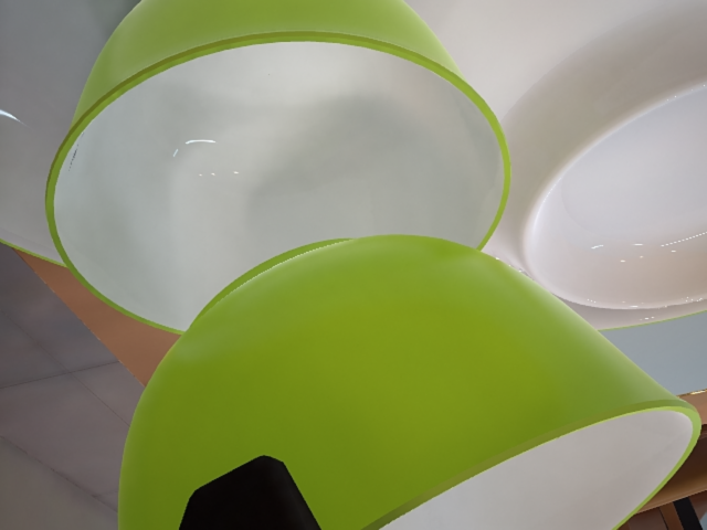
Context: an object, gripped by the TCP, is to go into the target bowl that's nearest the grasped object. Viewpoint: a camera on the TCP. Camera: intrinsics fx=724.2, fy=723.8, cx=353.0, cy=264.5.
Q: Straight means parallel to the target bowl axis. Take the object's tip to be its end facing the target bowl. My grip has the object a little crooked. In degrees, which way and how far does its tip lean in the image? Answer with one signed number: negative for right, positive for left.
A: 17°
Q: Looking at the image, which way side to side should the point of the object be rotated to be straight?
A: Right
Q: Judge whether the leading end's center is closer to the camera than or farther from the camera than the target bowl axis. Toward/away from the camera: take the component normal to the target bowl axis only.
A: Farther
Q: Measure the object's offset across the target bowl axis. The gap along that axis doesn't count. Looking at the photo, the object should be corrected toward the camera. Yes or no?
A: Yes
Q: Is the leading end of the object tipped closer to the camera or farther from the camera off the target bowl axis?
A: Farther
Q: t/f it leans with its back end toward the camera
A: true
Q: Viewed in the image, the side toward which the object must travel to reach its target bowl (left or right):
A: Right
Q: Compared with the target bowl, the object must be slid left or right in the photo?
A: Right
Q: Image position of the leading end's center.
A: (300, 331)
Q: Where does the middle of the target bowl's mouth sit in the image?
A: (289, 225)
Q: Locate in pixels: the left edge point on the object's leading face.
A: (177, 382)
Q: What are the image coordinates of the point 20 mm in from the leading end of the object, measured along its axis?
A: (336, 399)
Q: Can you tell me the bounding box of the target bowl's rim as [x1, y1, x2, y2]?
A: [55, 43, 502, 339]
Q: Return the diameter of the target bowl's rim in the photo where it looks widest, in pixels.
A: 452
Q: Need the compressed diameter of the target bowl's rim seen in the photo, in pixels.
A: 294
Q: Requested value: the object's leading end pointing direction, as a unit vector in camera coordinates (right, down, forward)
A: [-0.44, -0.69, 0.57]
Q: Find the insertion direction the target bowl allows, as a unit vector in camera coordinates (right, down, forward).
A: [-0.16, -0.80, 0.58]
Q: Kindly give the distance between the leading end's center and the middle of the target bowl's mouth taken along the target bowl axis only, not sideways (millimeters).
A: 27
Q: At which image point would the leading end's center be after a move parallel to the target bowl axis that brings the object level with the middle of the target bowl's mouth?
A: (288, 243)
